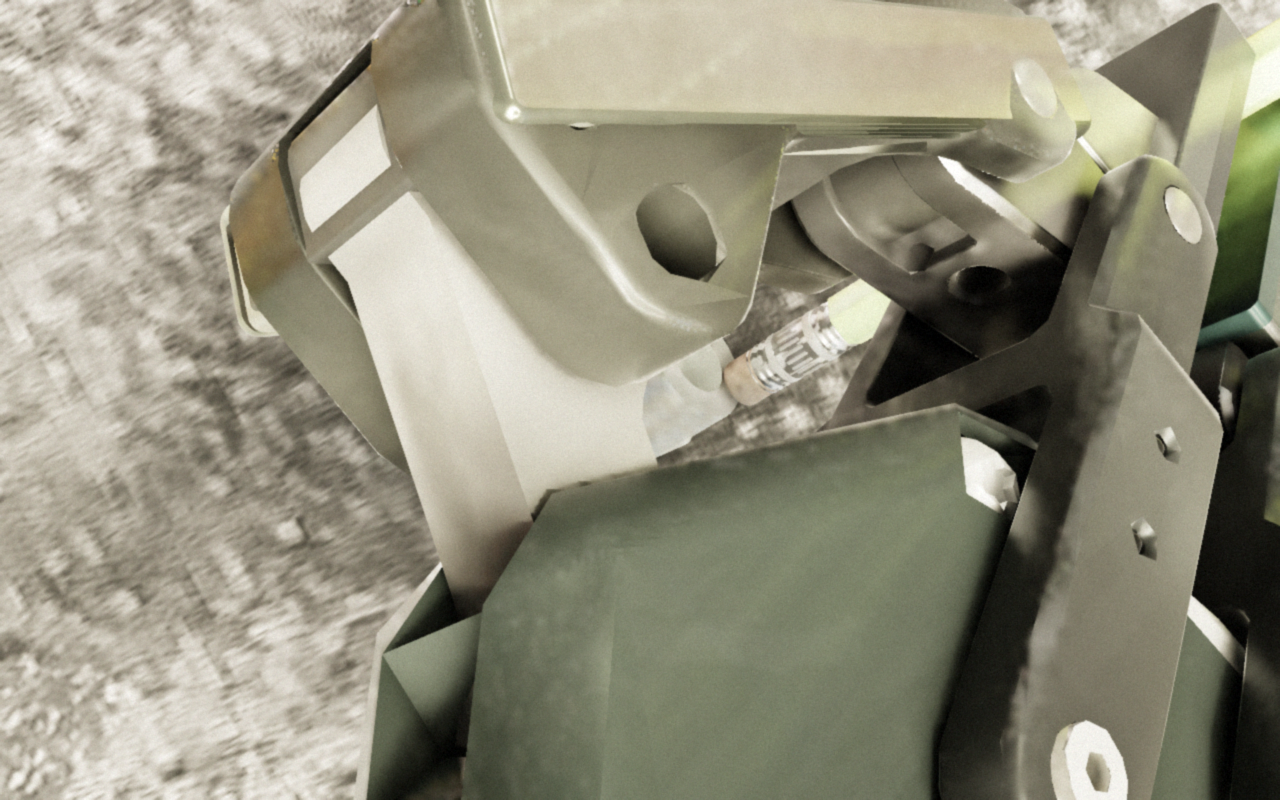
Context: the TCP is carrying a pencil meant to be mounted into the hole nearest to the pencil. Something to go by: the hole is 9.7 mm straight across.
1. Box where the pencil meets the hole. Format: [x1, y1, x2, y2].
[600, 230, 890, 520]
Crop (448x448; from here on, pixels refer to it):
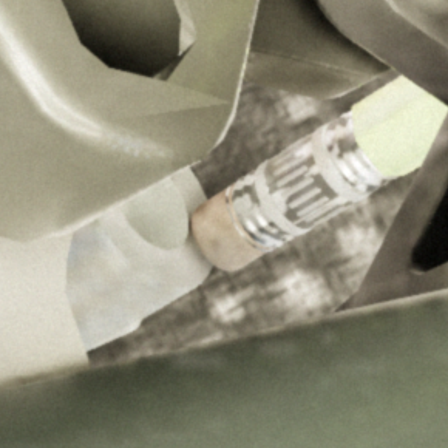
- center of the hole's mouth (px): (150, 201)
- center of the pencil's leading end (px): (214, 240)
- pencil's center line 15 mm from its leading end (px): (339, 164)
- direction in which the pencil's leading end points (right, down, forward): [-0.69, 0.43, 0.58]
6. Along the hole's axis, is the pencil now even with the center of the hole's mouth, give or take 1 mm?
yes
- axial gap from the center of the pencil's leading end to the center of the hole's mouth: 0 mm
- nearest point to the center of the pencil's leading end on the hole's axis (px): (154, 198)
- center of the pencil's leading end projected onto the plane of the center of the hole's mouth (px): (210, 242)
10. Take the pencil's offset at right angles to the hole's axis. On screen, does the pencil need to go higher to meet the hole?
Yes
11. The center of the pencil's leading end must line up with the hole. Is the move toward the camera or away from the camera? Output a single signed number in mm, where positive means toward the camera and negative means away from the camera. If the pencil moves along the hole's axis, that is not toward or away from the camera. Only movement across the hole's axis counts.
5
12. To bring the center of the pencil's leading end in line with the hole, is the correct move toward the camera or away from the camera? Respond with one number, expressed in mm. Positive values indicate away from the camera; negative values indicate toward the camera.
-5
